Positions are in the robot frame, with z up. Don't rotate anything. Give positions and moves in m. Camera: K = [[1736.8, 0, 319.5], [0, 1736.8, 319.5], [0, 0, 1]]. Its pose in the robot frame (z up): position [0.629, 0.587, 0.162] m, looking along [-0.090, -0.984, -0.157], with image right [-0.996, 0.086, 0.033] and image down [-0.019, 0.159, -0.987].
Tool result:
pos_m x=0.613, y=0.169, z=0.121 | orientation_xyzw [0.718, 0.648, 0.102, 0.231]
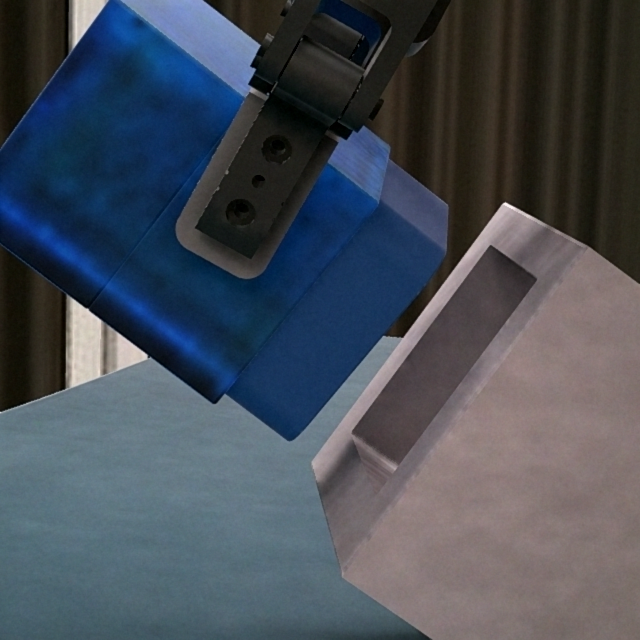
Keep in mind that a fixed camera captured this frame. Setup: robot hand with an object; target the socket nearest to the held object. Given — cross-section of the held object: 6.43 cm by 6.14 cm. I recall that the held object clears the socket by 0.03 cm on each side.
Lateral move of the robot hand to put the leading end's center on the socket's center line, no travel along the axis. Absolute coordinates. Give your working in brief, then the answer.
Now at x=0.613, y=0.169, z=0.121
Move by x=-0.001, y=0.000, z=0.001
x: 0.613 - 0.001 = 0.612
y: 0.169 + 0.000 = 0.169
z: 0.121 + 0.001 = 0.122
Final answer: x=0.612, y=0.169, z=0.122
